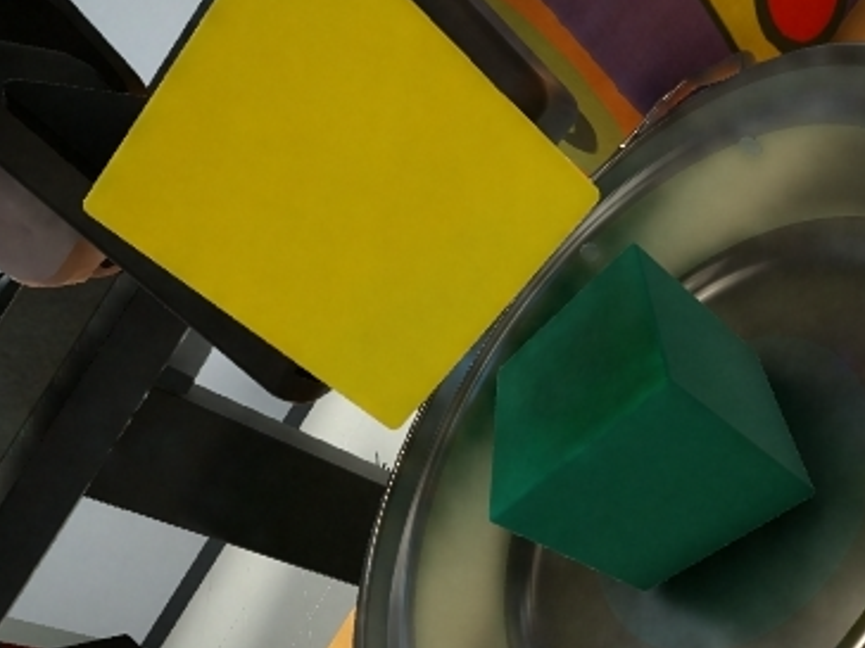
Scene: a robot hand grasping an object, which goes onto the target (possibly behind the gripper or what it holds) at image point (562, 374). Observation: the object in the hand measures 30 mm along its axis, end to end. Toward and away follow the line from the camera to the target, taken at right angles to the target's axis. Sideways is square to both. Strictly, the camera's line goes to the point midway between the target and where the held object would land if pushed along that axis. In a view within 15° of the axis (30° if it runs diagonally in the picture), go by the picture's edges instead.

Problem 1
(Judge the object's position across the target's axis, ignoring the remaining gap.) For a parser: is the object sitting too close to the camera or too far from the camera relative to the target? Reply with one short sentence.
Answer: It is too close to the camera.
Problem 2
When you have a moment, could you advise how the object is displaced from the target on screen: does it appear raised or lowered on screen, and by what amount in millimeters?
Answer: Raised, 3.6 mm
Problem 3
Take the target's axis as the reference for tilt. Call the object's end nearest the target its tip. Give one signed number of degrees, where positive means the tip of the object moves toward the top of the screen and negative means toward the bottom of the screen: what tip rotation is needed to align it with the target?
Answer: 6
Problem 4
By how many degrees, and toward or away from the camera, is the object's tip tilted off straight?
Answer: 12 degrees, toward the camera.
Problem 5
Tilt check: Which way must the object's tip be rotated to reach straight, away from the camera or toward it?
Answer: The tip must be rotated 12° away from the camera.
